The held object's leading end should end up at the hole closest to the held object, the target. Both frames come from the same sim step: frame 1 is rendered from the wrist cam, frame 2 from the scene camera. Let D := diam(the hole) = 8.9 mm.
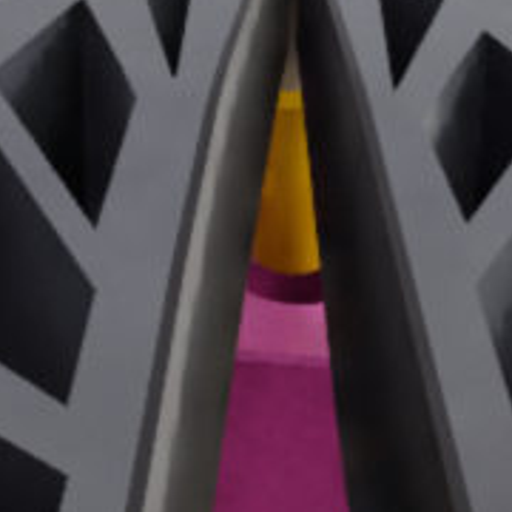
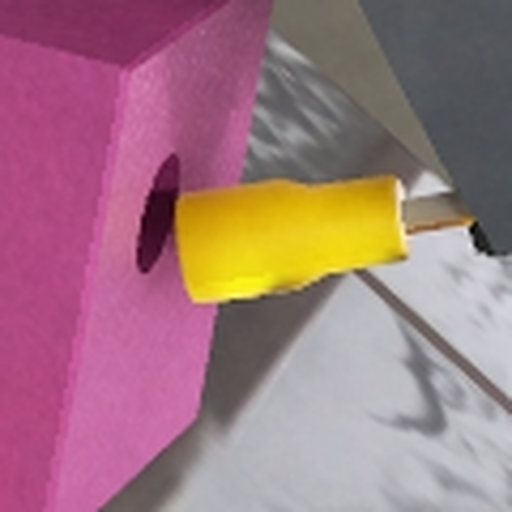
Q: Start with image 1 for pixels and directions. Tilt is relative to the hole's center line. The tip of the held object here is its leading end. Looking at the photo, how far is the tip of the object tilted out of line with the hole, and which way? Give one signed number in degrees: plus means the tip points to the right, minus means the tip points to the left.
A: 7°
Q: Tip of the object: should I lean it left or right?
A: Left.
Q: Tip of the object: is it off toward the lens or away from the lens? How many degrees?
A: Away from the lens, 22°
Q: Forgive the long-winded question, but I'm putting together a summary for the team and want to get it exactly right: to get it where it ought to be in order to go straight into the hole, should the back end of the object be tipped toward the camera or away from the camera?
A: Away
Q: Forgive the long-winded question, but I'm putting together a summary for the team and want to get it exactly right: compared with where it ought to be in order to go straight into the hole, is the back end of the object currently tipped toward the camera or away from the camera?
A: Toward
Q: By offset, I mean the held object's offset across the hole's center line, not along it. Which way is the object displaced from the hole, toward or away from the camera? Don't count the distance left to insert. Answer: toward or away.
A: away
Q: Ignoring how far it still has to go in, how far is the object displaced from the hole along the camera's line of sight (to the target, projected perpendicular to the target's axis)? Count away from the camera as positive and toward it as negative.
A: +1.9 mm
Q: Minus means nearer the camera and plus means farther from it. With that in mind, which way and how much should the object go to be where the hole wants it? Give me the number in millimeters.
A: -1.9 mm
